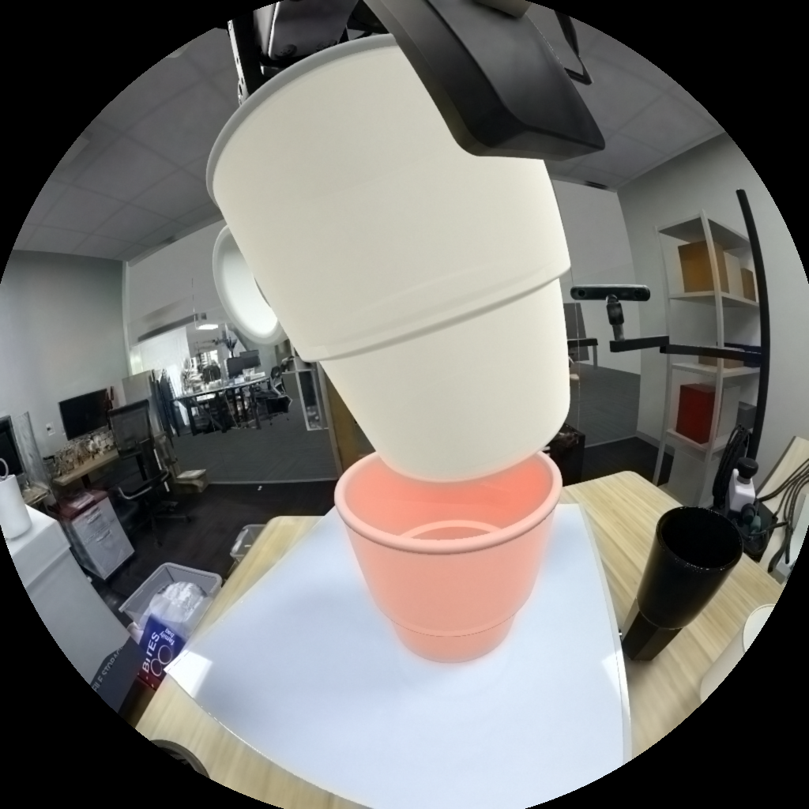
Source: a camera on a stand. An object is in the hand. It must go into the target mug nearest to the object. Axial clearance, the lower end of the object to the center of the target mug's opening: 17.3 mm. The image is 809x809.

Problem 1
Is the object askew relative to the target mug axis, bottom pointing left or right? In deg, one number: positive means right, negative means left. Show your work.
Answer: Bottom at [471, 414]
50 mm back along its center line: [392, 203]
If it were straight, that would be at [448, 208]
The difference has a component of 52.3 px left
At about 4.64 px/mm, that's 52.3 / 4.64 = 11.3 mm
Its tail end leans asin(11.3 / 50) = 13° that way, so its bottom points right
So: +13

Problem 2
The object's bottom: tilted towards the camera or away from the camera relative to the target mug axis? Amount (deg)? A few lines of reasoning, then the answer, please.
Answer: If it were straight, the object would be seen about 74° from end-on
It's seen about 59° from end-on
Its tail end leans 74 - 59 = 15° towards the camera, so its bottom points away from the camera
So: 15° away

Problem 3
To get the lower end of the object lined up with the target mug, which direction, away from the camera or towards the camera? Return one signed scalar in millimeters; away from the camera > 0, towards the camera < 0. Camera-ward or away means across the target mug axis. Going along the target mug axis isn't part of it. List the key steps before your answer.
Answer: Bottom at [471, 414], target mug at [447, 472]
Gap along the axis ≈ 17.3 mm
Pushed straight in, it lands at [473, 479]
Its miss has a component of 8.7 px towards the camera
Scale that way ≈ 1.72 px/mm
Offset = 8.7 / 1.72 = 5.1 mm
So: +5.1

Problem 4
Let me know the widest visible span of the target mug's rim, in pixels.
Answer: 209

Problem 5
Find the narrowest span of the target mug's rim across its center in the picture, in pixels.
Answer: 100

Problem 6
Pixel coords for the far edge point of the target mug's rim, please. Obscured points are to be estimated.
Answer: [448, 436]

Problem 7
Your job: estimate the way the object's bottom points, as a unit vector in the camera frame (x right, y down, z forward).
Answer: [0.37, 0.83, 0.41]

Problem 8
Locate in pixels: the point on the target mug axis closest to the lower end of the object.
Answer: [442, 411]
